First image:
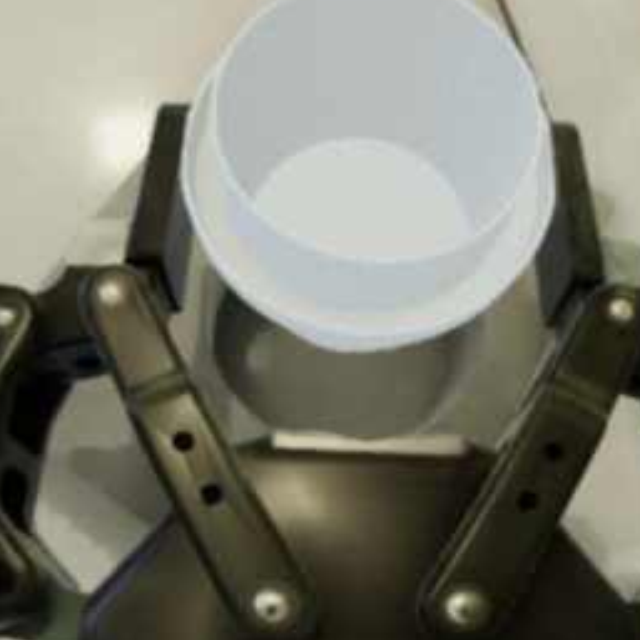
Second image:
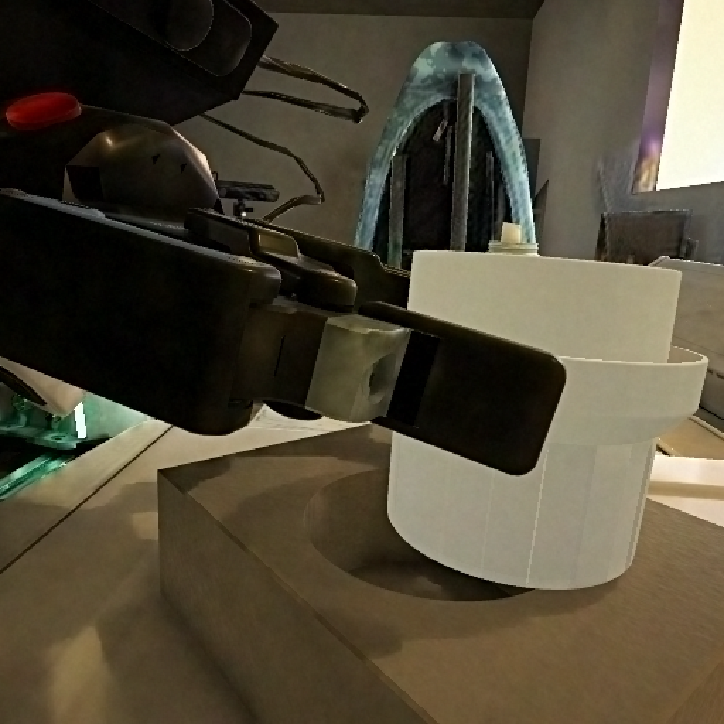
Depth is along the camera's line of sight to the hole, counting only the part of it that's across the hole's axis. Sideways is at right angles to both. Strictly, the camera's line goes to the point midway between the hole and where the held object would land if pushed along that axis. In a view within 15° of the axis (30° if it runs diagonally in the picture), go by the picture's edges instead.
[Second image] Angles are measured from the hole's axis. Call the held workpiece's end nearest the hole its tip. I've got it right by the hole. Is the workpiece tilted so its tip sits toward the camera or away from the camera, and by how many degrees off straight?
Tip toward the camera, 4°
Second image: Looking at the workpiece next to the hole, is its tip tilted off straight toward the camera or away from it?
Its tip is tilted off toward the camera.
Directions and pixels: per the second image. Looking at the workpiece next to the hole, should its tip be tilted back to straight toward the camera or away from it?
Its tip should be tilted back away from the camera.
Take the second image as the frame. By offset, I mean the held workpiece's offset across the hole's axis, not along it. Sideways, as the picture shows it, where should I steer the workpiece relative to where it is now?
Further left
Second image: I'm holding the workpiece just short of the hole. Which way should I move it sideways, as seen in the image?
Left.
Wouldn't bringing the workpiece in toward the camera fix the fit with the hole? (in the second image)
No
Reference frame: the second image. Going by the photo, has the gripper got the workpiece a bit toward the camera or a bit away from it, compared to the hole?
A bit toward the camera, 4 mm.
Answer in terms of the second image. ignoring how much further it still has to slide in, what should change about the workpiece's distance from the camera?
make it farther
